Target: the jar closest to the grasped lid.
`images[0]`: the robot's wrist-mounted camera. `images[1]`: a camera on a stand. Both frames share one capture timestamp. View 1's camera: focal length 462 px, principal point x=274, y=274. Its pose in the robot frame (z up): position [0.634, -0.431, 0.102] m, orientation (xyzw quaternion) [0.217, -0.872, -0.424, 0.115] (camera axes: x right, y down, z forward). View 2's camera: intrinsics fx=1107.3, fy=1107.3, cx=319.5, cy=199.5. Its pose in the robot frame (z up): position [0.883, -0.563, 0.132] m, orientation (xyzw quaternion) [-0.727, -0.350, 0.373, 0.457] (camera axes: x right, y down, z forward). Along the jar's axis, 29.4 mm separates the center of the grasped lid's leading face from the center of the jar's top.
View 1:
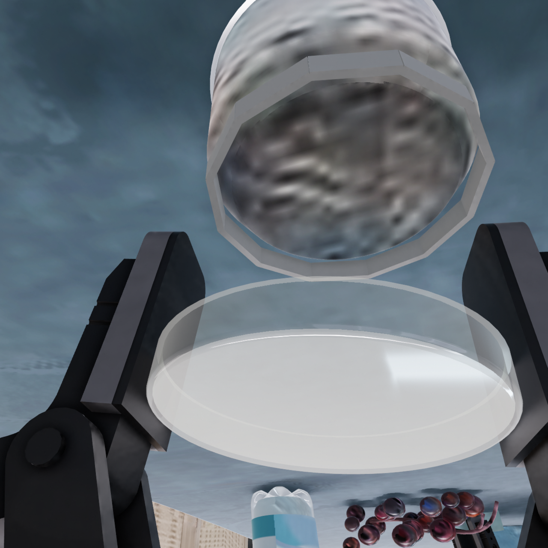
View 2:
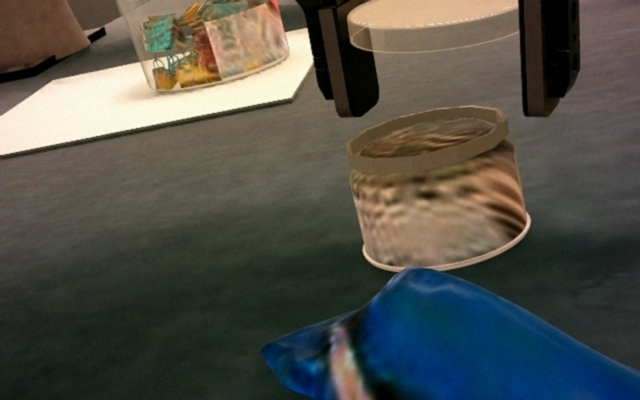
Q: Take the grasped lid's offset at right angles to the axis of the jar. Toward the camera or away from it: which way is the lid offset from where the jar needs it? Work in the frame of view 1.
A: Away
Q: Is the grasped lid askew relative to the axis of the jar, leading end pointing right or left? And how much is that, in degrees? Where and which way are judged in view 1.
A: right, 5.4°
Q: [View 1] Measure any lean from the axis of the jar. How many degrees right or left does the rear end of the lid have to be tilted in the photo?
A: 5.4° right.
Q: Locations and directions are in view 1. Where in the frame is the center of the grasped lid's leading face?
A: x=326, y=379
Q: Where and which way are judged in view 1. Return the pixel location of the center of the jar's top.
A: x=346, y=198
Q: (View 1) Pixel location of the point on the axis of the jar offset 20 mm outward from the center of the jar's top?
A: x=360, y=284
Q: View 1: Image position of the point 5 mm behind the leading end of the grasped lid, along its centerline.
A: x=325, y=407
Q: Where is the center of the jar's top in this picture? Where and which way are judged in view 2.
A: x=424, y=131
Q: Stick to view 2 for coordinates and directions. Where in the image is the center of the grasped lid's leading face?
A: x=441, y=27
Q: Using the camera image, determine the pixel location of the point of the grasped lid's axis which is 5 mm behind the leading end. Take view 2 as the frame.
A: x=439, y=12
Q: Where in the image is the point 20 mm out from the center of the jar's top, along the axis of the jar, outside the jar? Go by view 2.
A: x=412, y=70
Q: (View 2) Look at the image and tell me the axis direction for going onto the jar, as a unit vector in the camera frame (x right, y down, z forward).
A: [0.22, 0.93, 0.30]
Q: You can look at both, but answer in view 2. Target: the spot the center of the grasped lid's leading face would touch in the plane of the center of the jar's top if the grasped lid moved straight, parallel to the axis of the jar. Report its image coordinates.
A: x=458, y=115
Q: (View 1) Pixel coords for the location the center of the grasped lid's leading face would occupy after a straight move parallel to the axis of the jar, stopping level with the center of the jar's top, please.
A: x=314, y=251
